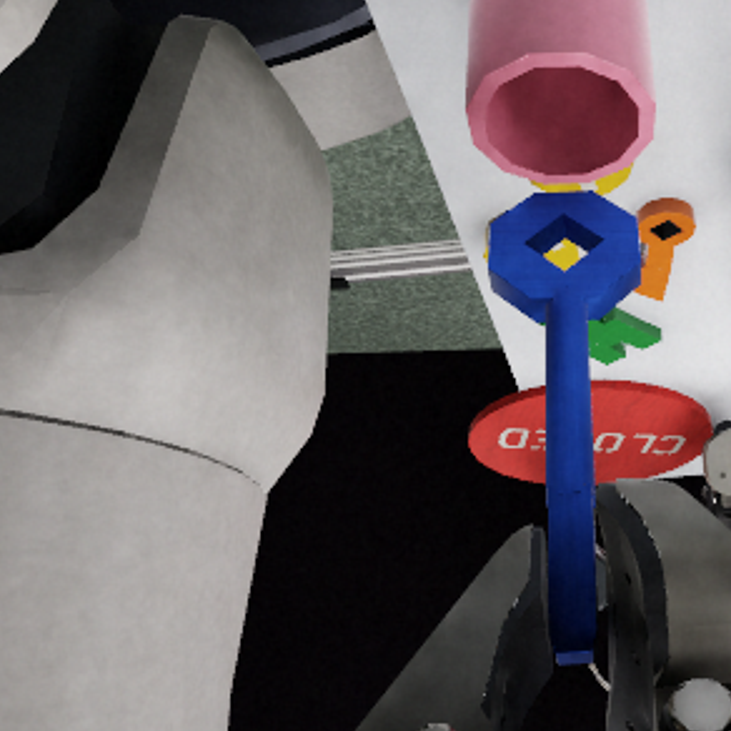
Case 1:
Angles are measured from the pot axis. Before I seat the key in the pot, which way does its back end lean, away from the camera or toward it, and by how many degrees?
Toward the camera, by 11 degrees.
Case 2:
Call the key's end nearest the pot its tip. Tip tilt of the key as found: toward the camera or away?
As found, the tip is tilted 11° away from the camera.
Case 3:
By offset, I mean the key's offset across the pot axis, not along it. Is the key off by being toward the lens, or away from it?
Away from the lens, 4.0 mm.
